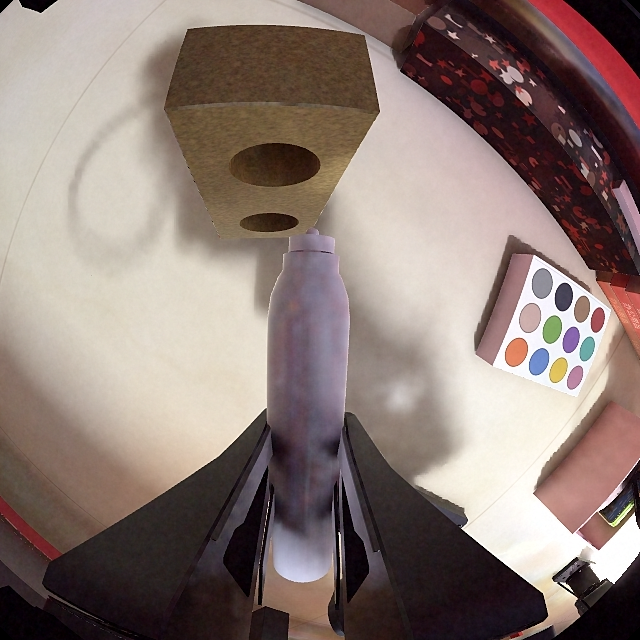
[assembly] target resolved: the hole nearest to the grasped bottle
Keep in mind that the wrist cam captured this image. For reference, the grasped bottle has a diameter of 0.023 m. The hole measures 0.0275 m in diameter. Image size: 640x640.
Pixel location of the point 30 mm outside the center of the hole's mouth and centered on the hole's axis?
[275, 264]
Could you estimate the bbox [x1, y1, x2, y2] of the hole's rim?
[228, 142, 320, 186]
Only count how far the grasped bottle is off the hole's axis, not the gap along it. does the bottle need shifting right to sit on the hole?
no
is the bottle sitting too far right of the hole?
yes
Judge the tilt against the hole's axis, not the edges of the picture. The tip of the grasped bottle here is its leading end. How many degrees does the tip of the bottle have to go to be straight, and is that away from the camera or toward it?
6°, away from the camera
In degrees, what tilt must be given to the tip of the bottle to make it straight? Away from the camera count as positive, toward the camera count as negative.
+6°
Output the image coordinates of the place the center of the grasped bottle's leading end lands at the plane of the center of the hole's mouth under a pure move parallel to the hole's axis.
[309, 166]
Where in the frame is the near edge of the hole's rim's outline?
[271, 143]
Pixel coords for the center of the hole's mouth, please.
[274, 167]
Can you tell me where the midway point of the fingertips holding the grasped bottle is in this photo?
[305, 426]
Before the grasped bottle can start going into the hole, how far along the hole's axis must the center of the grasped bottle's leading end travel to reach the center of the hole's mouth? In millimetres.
20 mm
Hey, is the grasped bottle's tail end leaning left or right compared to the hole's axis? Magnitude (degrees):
Left, 4°
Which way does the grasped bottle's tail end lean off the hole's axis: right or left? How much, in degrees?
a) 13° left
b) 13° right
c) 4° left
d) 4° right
c
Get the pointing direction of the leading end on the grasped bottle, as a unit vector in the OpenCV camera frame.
[0.04, -1.00, -0.09]
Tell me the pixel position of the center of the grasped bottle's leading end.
[312, 227]
